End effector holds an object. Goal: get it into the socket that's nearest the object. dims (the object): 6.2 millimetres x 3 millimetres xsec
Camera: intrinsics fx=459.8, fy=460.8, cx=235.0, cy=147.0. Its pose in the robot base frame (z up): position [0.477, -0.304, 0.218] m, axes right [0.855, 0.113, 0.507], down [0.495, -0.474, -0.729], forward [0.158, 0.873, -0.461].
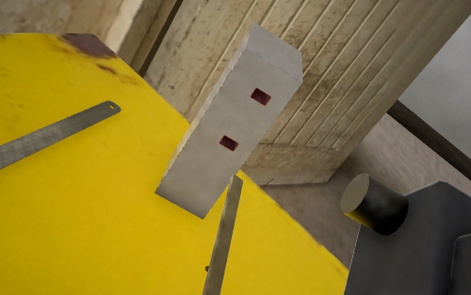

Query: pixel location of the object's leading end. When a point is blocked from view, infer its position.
(237, 178)
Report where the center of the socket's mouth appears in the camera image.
(228, 143)
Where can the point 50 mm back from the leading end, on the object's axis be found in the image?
(220, 252)
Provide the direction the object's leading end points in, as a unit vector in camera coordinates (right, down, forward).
[0.14, -0.54, 0.83]
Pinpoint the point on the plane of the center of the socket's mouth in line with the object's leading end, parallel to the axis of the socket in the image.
(244, 145)
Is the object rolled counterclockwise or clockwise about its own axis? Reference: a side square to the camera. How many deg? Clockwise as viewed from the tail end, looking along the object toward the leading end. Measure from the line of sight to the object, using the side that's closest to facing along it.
clockwise, 29.2 deg
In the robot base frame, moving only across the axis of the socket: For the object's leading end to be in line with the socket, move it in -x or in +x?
-x
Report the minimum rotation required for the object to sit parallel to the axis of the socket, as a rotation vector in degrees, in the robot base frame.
[-5, 0, -1]
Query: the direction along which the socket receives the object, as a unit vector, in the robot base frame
[0.00, 1.00, 0.00]
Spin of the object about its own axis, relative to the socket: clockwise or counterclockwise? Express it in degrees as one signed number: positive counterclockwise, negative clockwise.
-9.0
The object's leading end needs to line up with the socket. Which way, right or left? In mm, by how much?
left, 8.6 mm
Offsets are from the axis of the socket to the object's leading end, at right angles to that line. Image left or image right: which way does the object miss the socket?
Image right
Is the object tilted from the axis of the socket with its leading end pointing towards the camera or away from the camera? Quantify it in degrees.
towards, 4.8 deg
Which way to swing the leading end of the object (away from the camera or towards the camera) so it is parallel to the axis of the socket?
away
